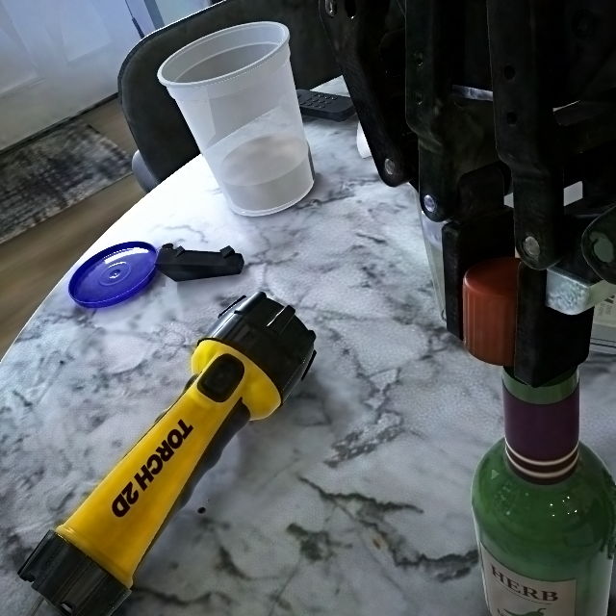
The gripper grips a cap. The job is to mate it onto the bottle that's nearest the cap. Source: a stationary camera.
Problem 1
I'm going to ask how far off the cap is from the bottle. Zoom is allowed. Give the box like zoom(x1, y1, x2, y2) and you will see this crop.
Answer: zoom(350, 210, 580, 440)
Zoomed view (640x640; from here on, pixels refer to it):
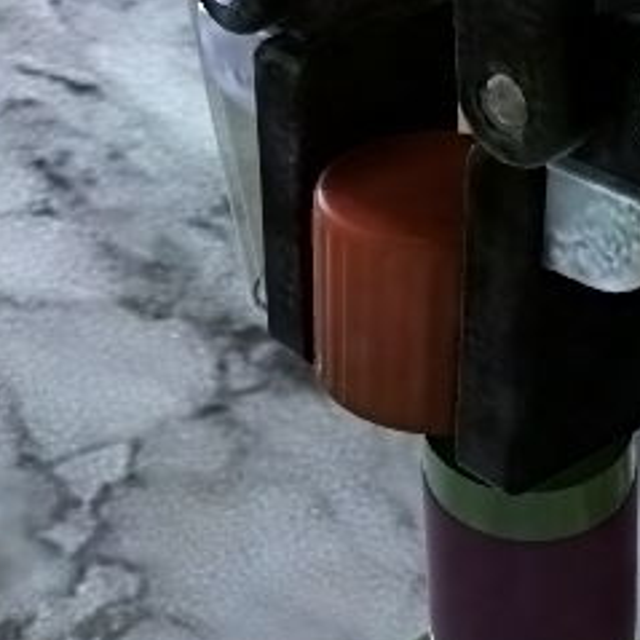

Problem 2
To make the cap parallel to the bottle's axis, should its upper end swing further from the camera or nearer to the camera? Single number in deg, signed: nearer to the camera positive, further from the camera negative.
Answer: 11

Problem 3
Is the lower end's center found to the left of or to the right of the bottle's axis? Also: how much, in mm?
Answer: 8.8 mm left

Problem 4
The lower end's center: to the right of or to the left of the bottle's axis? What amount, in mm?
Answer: 8.8 mm left

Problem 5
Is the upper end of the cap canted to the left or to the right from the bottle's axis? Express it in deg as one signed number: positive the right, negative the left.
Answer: 4

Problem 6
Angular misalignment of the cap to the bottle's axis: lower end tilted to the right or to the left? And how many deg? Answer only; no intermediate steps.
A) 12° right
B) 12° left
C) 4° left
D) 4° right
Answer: C

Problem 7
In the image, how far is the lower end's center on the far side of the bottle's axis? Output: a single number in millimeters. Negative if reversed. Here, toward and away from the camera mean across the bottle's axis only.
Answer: 4.0

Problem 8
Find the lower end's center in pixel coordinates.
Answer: (433, 366)

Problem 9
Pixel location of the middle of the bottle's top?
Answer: (526, 414)

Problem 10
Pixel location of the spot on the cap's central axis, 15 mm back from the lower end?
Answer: (437, 243)

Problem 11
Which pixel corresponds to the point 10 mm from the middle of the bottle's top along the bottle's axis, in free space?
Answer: (525, 346)

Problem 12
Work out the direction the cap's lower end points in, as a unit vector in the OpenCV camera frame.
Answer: [0.14, 0.84, 0.53]

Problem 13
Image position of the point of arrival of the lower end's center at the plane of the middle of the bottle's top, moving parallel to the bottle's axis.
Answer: (434, 386)

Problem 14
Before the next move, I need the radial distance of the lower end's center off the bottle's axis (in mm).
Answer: 9.7
